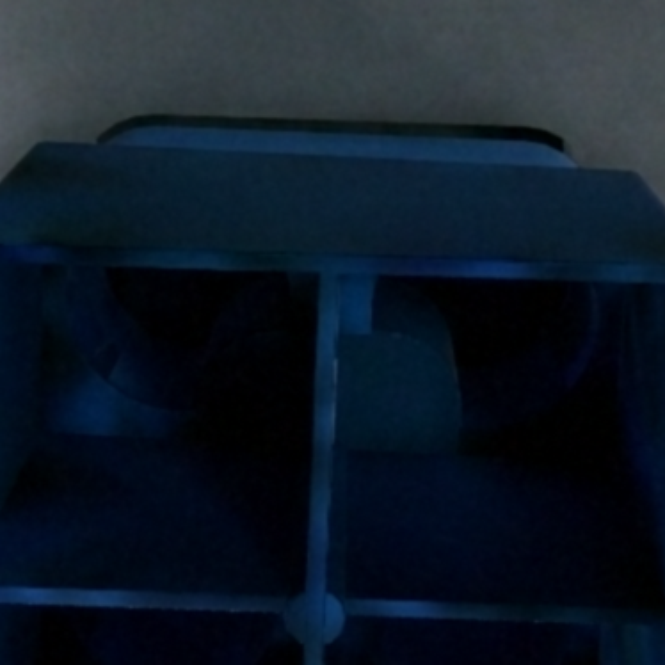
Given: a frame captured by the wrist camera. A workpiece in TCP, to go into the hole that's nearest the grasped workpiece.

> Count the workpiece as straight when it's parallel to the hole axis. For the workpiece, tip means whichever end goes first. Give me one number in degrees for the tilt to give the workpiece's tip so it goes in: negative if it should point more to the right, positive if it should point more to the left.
+3.1°
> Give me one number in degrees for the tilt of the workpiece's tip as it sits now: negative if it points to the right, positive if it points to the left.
-3.1°
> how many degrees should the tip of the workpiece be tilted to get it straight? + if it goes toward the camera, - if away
+2.7°
